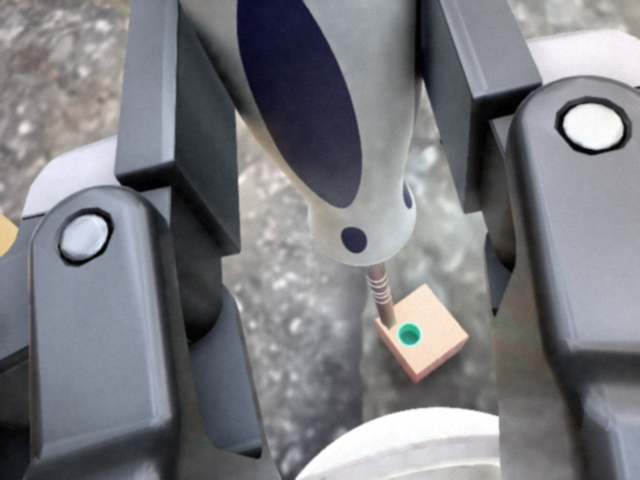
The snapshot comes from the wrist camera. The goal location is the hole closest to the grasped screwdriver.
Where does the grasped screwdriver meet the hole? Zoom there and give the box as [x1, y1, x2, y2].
[350, 290, 450, 390]
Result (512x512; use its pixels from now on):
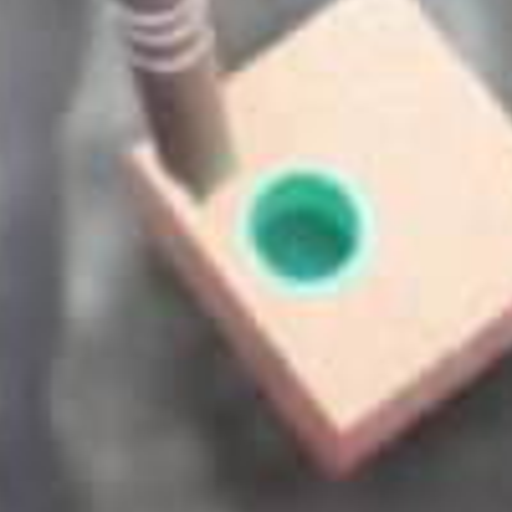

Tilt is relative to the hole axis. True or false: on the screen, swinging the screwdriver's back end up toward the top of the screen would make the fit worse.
True

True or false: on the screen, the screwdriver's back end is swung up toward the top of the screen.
True

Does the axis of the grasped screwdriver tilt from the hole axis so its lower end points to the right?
Yes

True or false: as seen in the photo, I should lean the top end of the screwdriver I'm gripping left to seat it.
False

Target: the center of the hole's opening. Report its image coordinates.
(304, 226)

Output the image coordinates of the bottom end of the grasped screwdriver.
(206, 192)

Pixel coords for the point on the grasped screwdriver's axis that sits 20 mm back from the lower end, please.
(189, 124)

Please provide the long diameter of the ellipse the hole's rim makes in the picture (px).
113

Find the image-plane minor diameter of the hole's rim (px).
107

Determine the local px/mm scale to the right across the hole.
11.2

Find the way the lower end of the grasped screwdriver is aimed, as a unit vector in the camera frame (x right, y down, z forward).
[0.18, 0.41, 0.89]

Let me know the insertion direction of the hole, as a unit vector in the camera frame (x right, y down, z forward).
[0.15, 0.34, 0.93]

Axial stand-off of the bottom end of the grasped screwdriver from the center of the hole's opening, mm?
Hard to tell when looking along the axis: about 0 to 24 mm. A side view would settle it.

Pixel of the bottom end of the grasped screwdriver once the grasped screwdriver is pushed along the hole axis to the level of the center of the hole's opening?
(211, 231)
